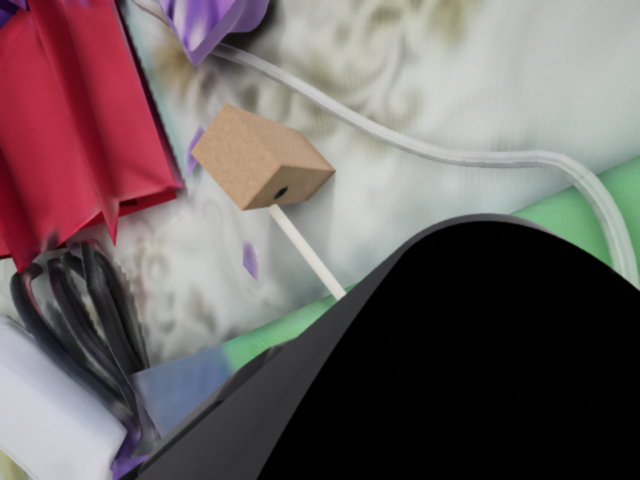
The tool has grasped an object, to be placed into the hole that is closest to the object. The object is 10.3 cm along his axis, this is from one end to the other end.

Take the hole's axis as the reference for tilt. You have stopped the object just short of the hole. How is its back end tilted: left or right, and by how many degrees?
Left, 3°

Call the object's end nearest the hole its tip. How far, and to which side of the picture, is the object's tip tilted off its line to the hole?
3° to the right

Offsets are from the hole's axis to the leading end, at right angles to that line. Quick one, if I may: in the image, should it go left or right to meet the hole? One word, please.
right

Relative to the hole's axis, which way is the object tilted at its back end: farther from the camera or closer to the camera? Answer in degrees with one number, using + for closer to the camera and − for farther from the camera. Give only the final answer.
+9

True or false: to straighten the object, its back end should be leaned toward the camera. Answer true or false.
false

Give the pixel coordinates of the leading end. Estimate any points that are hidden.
(272, 207)

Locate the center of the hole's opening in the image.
(281, 193)

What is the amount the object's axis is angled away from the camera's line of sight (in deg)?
66

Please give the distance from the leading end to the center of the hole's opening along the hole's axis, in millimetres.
1.7

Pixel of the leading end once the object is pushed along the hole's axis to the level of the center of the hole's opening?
(269, 203)
